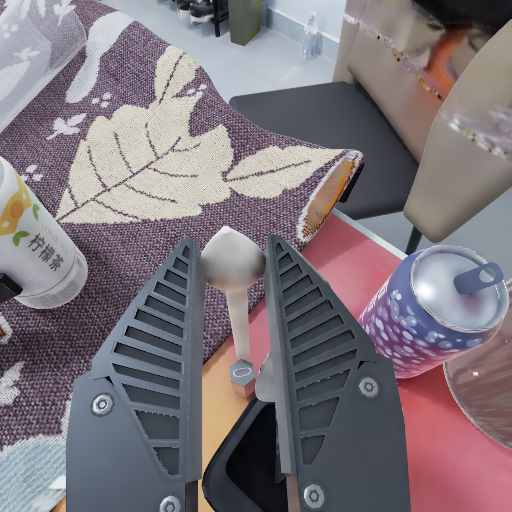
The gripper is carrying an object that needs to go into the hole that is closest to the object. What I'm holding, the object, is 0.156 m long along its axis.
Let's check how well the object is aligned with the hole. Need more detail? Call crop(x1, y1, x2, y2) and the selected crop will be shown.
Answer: crop(190, 320, 290, 420)
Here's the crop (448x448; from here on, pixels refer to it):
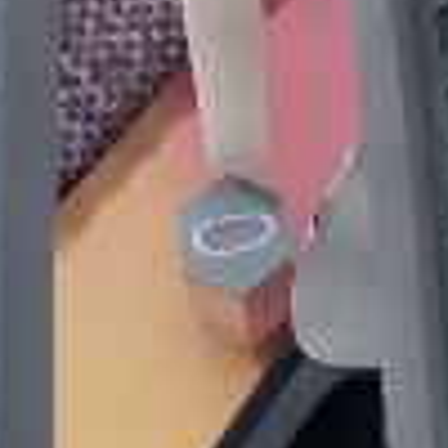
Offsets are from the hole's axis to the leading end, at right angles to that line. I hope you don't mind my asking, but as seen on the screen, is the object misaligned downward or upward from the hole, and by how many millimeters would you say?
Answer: Upward, 9.4 mm
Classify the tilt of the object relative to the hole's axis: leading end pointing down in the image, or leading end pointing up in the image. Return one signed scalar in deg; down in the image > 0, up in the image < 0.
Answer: 0
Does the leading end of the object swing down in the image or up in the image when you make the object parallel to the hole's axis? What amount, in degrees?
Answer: 0 degrees
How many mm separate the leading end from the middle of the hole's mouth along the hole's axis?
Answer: Can't tell exactly from nearly end-on: roughly 0 to 13 mm. A side view would help.
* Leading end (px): (239, 163)
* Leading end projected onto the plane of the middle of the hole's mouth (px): (240, 169)
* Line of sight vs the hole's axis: 11 degrees
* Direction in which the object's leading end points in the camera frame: [0.00, 0.48, 0.88]
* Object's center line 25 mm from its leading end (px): (234, 119)
